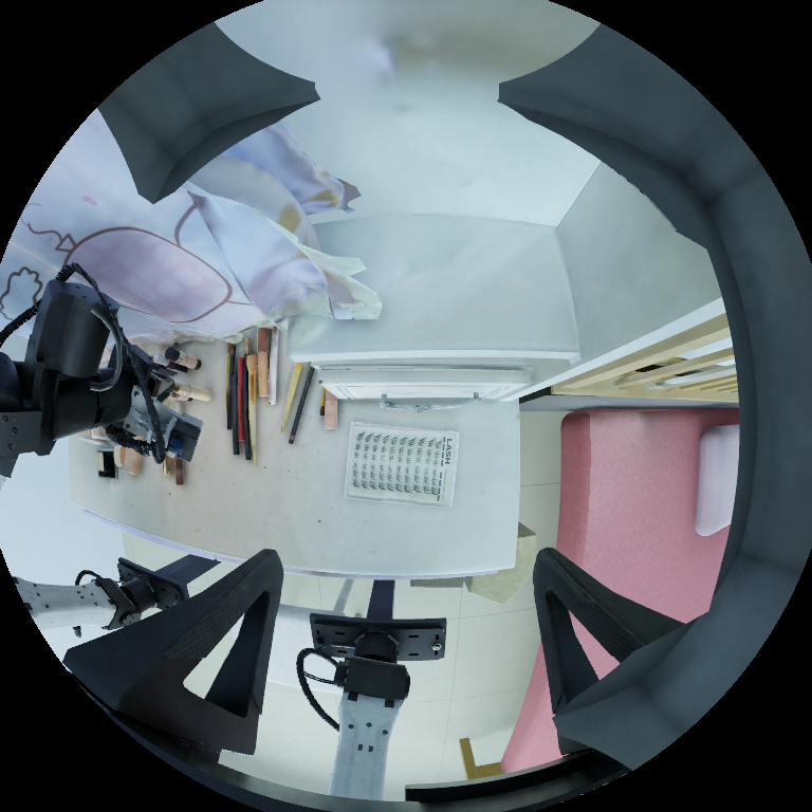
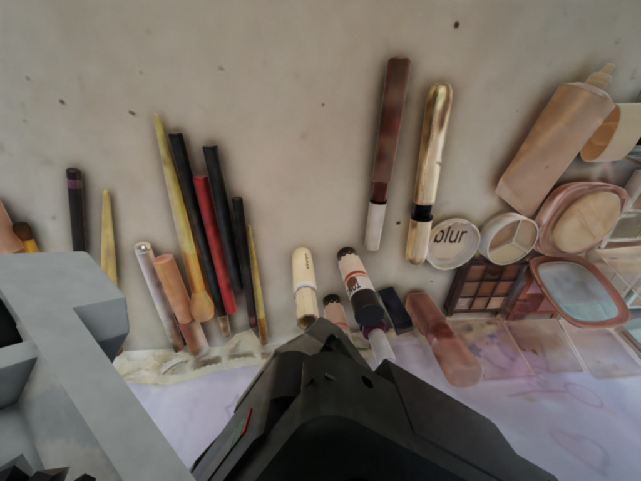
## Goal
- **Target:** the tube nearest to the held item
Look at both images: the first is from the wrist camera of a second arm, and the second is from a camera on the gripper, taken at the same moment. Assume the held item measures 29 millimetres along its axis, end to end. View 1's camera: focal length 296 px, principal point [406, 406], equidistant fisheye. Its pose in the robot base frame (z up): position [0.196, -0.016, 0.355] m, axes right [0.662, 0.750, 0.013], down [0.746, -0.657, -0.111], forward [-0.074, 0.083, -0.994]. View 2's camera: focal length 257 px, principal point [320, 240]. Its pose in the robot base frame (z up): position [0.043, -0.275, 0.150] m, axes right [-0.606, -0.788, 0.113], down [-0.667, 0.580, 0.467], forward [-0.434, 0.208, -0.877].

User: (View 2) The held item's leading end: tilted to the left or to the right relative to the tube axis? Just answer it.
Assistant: left
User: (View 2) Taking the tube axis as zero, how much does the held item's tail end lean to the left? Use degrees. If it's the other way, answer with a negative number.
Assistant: -12
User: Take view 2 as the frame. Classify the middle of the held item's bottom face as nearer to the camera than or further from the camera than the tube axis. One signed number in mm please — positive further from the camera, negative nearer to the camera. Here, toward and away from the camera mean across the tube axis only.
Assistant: 2.9
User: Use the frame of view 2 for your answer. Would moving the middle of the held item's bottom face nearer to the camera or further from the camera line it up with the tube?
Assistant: nearer
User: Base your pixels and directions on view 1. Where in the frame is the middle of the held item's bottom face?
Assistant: [171, 386]
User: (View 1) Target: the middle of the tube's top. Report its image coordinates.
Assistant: [176, 387]
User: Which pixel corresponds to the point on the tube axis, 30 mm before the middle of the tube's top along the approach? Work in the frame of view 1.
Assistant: [162, 384]
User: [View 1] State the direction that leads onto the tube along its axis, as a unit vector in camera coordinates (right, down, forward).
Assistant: [-0.01, 0.11, 0.99]
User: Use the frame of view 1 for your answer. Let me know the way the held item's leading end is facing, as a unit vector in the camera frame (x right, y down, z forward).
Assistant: [0.19, 0.07, 0.98]
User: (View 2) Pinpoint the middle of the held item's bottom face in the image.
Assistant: [318, 330]
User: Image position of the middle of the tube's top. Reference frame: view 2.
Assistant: [308, 322]
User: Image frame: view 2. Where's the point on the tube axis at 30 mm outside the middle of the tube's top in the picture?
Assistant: [312, 366]
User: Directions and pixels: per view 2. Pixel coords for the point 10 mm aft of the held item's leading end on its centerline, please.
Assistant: [323, 342]
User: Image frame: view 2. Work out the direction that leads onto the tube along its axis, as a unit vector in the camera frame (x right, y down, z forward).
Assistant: [-0.11, -0.47, 0.88]
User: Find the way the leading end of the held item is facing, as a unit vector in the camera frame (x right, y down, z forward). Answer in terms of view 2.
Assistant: [-0.32, -0.42, 0.85]
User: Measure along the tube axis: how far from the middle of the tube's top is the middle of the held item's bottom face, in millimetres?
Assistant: 4.6 mm
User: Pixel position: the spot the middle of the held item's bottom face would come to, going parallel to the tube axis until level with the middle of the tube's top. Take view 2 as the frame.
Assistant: [317, 324]
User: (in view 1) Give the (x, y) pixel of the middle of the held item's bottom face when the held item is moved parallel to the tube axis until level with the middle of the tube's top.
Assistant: [174, 386]
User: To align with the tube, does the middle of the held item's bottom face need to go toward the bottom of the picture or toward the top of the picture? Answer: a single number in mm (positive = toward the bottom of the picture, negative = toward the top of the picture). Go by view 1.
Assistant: 0.9
